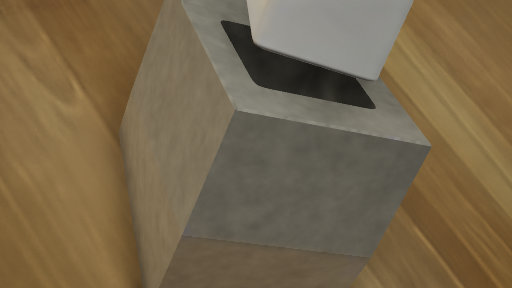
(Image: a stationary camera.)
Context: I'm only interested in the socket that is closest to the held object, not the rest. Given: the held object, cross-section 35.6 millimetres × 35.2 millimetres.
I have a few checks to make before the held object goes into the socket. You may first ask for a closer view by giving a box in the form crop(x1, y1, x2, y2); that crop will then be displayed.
crop(140, 0, 400, 260)
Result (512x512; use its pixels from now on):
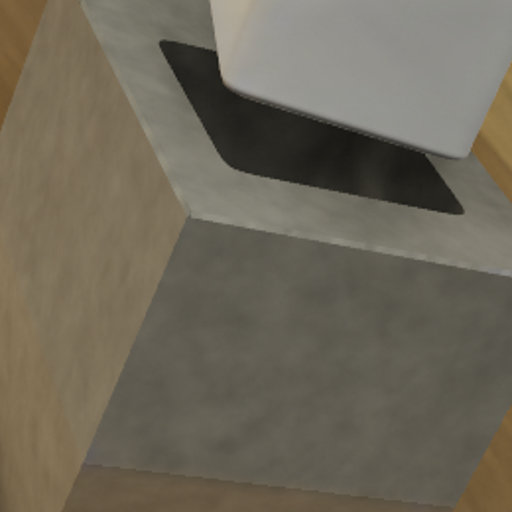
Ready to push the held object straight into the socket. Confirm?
Not yet. Twist the held object 14 degrees counterclockwise, as seen from its tail end. Then guide it straight in.
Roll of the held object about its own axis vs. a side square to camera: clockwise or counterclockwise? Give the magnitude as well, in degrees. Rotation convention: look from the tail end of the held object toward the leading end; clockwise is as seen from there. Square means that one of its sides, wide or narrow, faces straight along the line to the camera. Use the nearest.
15 degrees counterclockwise
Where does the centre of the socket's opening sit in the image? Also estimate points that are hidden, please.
[308, 125]
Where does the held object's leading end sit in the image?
[330, 80]
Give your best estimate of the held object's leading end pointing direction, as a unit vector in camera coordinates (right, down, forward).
[-0.34, 0.83, 0.45]
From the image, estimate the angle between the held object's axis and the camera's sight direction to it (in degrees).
70
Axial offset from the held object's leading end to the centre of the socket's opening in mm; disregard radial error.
7.6 mm
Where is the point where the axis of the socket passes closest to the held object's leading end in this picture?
[329, 79]
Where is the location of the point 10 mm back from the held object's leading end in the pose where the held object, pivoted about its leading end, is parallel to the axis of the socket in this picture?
[358, 18]
